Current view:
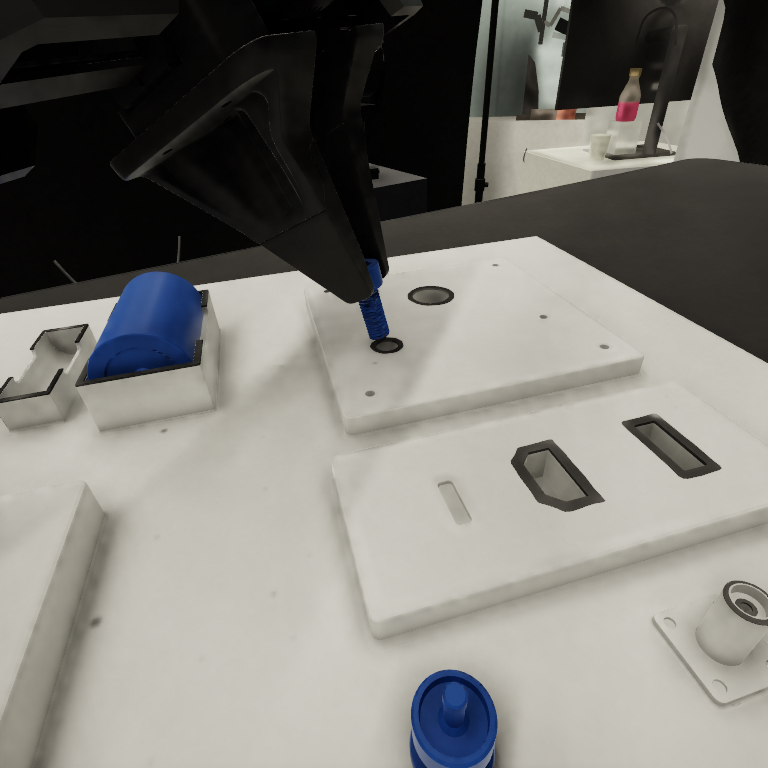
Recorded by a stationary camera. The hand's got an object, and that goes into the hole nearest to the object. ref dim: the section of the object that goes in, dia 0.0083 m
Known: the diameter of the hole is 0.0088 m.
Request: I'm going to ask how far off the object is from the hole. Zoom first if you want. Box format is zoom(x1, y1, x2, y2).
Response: zoom(320, 250, 420, 350)
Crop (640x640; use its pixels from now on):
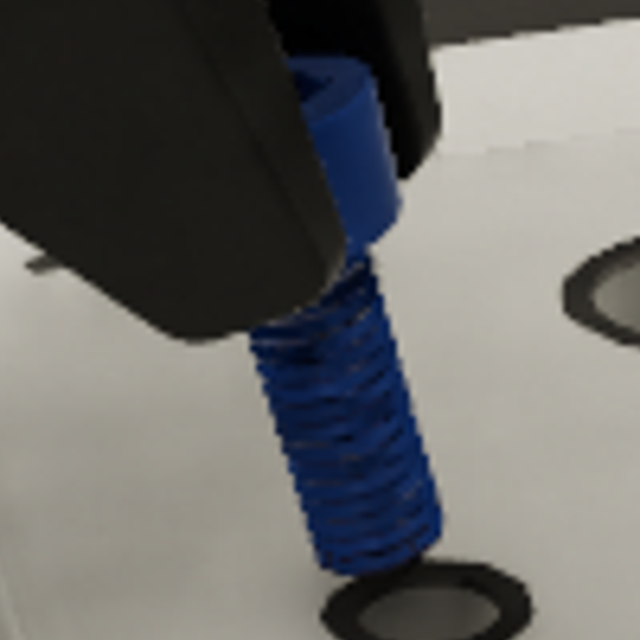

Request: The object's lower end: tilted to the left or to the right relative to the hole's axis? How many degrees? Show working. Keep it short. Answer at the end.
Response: Lower end at (382, 544)
10 mm back along its center line: (341, 398)
If it were straight, that would be at (372, 394)
The difference has a component of 31.5 px to the left
At about 17.02 px/mm, that's 31.5 / 17.02 = 1.9 mm
Its top leans asin(1.9 / 10) = 11° that way, so its lower end points to the right
So: Right, 11°

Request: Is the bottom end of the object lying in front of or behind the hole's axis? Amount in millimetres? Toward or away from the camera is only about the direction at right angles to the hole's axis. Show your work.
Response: Lower end at (382, 544), hole at (428, 609)
Gap along the axis ≈ 4.6 mm
Pushed straight in, it lands at (386, 609)
Its miss has a component of 2.0 px away from the viewer
Scale that way ≈ 8.2 px/mm
Offset = 2.0 / 8.2 = 0.2 mm
So: Behind, 0.2 mm

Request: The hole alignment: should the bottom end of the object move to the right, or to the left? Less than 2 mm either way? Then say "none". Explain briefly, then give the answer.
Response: Lower end at (382, 544), hole at (428, 609)
Gap along the axis ≈ 4.6 mm
Pushed straight in, it lands at (386, 609)
Its miss has a component of 42.6 px to the left
Scale that way ≈ 16.25 px/mm
Offset = 42.6 / 16.25 = 2.6 mm
So: Right

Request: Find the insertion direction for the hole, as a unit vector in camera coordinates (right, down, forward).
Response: [0.05, 0.82, 0.57]
